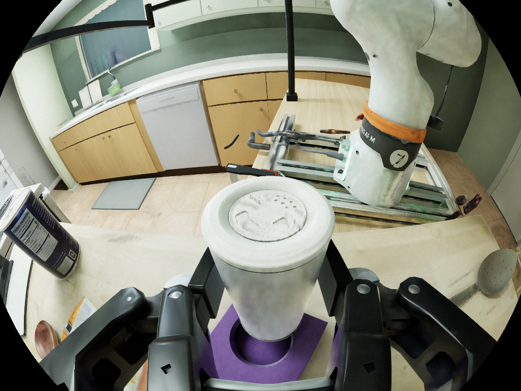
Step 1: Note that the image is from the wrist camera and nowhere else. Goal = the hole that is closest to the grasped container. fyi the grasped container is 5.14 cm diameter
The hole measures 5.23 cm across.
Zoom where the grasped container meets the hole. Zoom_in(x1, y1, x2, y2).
zoom_in(160, 141, 410, 391)
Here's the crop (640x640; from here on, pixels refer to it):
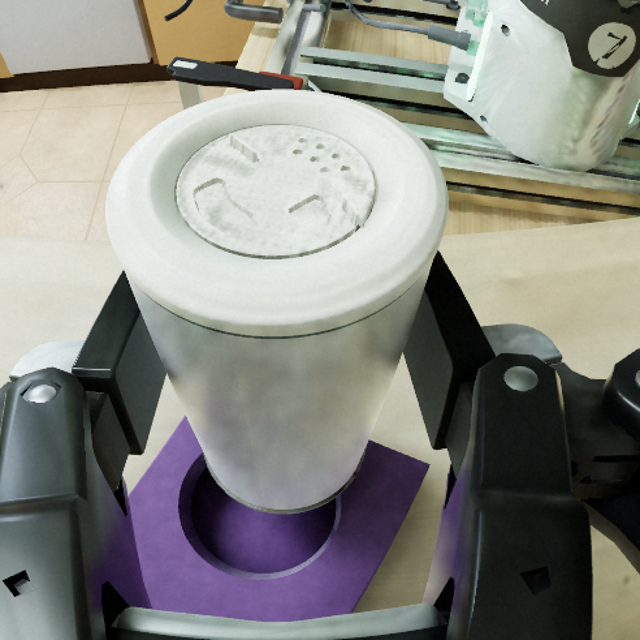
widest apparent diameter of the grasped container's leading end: 163 px
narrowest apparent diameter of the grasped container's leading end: 144 px
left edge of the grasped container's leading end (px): (203, 437)
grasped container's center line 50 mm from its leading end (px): (282, 368)
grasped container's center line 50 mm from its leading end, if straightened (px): (279, 402)
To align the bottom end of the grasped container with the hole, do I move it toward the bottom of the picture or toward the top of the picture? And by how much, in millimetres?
down, 21.8 mm
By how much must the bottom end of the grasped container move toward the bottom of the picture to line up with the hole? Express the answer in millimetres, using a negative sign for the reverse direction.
21.8
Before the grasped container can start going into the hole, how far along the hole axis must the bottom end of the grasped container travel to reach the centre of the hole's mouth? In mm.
Unclear from nearly end-on: about 0 to 16 mm. A look from the side would help.
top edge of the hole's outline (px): (258, 431)
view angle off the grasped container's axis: 19°
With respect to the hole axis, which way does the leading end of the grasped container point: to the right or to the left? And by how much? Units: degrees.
left, 1°
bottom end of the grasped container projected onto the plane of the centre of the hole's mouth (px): (285, 442)
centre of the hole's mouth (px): (258, 505)
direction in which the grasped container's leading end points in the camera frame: [0.05, 0.81, 0.58]
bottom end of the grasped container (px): (284, 438)
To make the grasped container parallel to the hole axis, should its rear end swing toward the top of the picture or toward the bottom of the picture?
down
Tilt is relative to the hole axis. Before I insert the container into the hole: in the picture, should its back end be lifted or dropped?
Dropped
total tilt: 10°
